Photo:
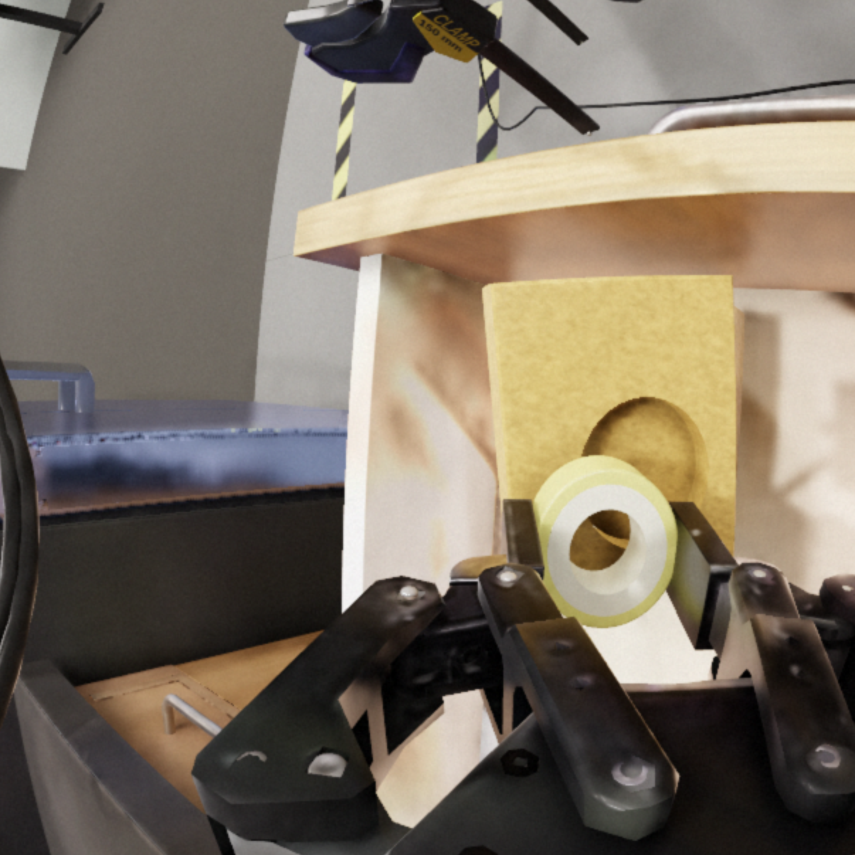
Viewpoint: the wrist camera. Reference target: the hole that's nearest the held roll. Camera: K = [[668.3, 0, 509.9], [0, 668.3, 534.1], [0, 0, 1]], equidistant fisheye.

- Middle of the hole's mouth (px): [645, 475]
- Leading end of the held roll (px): [595, 532]
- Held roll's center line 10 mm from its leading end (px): [602, 545]
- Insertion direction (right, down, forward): [-0.13, -0.31, 0.94]
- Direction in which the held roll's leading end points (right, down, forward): [-0.06, -0.33, 0.94]
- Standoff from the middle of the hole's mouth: 11.0 mm
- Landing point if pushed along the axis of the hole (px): [585, 519]
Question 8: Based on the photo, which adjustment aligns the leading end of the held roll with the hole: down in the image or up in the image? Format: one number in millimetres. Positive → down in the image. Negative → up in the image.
-12.1
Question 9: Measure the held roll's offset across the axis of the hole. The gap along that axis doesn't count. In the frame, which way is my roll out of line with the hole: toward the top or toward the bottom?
bottom
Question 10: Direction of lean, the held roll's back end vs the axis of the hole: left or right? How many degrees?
4° left
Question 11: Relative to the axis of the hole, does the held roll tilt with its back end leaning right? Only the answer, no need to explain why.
No
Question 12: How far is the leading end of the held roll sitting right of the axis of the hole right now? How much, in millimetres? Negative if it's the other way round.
-16.8
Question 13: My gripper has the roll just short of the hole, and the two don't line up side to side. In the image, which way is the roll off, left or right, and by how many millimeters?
Left, 16.8 mm
